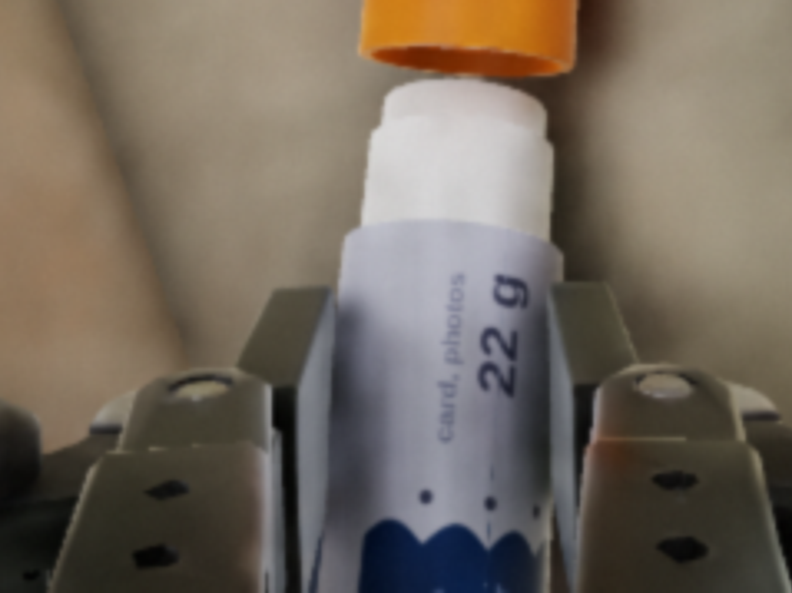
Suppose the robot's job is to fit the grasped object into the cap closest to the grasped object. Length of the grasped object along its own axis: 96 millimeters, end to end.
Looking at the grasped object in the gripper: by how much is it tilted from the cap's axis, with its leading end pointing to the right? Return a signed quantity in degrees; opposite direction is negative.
0.8
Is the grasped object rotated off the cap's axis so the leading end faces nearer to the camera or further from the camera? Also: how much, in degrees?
15.0 degrees further
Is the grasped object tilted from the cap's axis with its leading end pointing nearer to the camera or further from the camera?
Further
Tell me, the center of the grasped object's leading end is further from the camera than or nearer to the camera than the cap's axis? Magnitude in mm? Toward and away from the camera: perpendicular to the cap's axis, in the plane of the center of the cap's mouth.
Hard to tell from this view: probably between 4.0 mm nearer and 9.0 mm further. A closer look or another angle would help.
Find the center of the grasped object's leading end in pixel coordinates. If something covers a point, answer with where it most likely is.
(465, 109)
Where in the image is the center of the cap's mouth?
(466, 61)
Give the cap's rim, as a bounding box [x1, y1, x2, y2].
[370, 46, 561, 75]
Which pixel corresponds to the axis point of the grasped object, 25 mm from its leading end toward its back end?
(449, 306)
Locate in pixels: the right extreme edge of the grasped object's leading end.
(545, 116)
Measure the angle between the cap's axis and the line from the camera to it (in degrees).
82.3
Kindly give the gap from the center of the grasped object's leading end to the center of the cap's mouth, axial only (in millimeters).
5.5
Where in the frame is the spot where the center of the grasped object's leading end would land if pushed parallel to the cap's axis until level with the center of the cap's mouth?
(468, 67)
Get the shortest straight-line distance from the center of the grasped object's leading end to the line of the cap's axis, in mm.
5.3
